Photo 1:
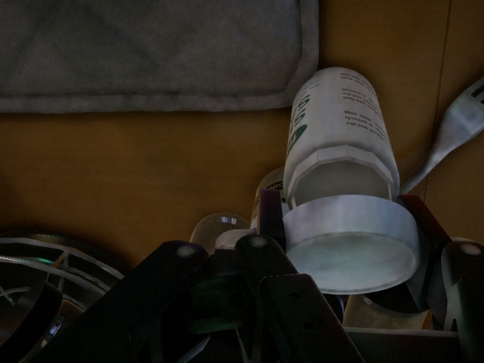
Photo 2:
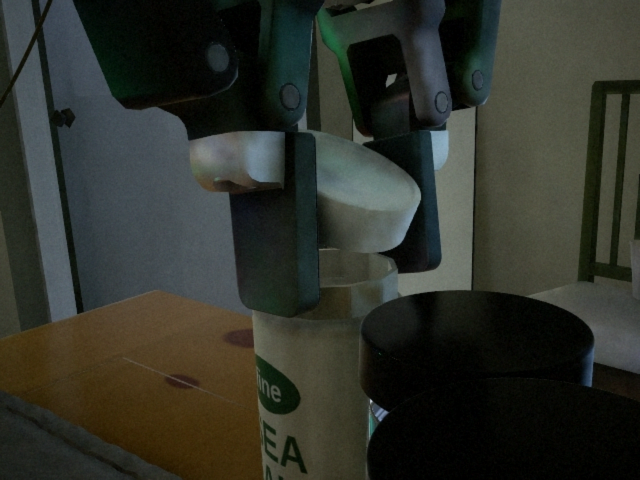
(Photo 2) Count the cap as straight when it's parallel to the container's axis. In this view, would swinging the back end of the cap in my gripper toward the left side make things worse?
No
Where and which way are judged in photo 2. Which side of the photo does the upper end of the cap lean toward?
The right.
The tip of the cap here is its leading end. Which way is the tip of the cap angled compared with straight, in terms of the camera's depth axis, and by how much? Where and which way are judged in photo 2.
Away from the camera, 15.0°
